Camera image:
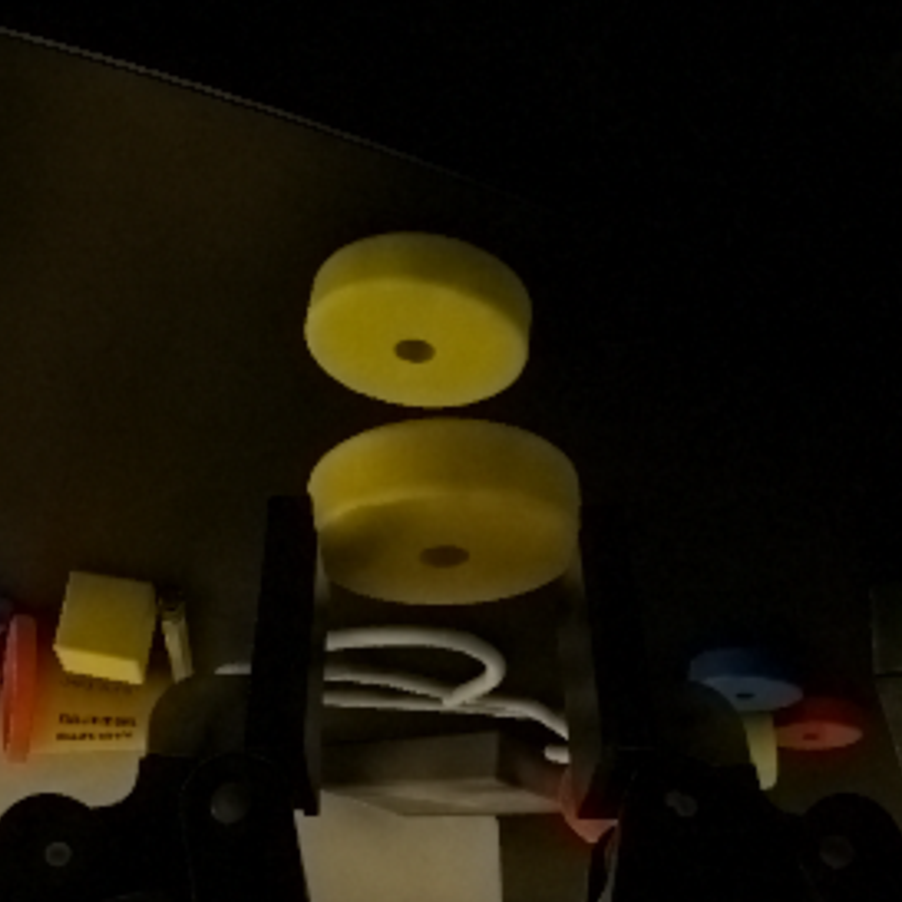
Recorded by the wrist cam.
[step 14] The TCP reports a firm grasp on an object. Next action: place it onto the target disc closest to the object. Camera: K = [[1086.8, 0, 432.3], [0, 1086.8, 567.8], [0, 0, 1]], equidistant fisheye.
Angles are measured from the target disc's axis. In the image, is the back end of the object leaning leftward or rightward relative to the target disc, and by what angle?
Rightward, 7°
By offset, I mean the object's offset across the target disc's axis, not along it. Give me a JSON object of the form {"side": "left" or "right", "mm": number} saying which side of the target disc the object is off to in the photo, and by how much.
{"side": "right", "mm": 6.5}
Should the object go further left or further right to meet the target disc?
left
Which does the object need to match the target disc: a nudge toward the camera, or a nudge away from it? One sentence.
It needs a nudge away from the camera.
